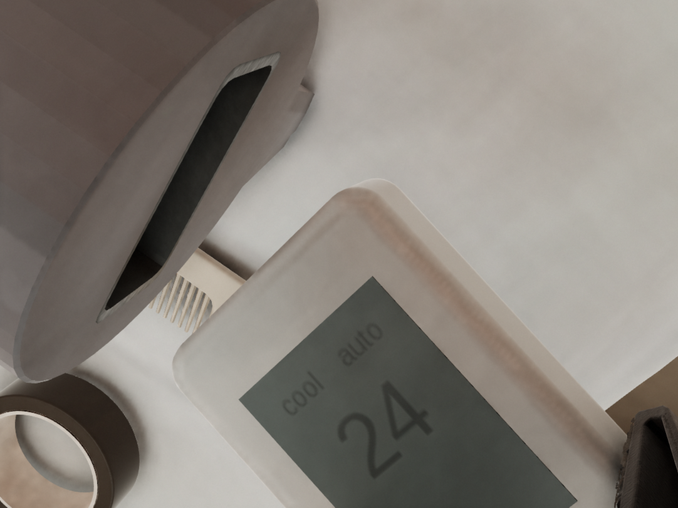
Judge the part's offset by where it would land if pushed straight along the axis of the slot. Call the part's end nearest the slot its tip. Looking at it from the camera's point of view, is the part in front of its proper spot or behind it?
front
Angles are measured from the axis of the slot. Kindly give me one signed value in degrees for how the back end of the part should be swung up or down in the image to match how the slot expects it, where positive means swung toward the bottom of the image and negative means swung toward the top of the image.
-13°
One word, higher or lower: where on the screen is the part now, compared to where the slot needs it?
lower
